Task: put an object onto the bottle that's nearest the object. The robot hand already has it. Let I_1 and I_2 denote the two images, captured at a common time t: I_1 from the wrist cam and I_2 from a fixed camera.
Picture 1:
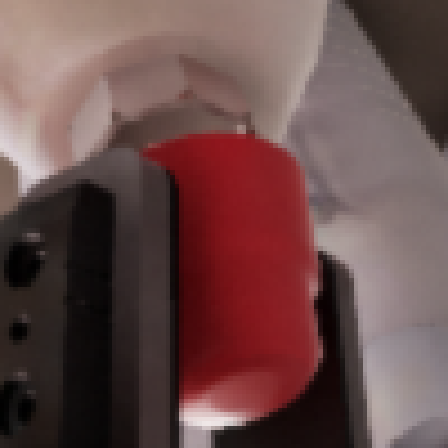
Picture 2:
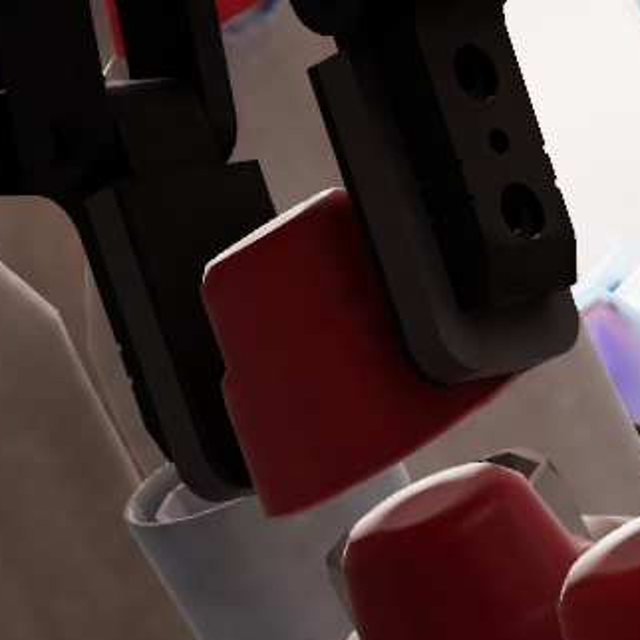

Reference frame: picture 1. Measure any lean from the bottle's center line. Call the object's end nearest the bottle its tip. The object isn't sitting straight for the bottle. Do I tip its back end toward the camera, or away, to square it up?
Toward
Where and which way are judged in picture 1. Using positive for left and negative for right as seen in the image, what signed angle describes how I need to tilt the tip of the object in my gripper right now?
-2.5°
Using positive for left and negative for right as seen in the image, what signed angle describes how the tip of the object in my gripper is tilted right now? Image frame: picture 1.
2.5°
